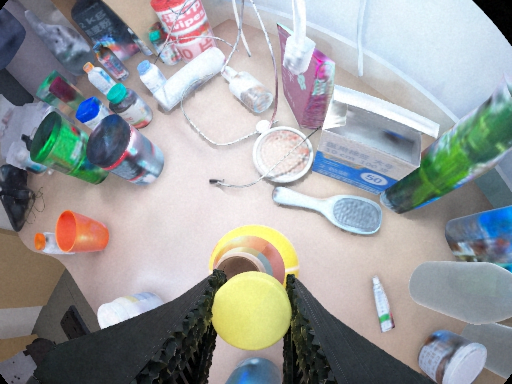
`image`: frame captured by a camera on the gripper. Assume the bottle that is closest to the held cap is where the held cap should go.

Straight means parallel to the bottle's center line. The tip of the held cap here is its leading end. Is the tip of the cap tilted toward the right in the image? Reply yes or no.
no

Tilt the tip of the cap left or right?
Right

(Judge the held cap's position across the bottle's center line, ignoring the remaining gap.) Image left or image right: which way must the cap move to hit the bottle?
Image left

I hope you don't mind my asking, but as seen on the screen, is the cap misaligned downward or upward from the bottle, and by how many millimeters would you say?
Downward, 9.7 mm

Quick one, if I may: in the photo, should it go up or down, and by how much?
Up, 9.7 mm

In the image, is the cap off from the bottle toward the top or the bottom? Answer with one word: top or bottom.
bottom
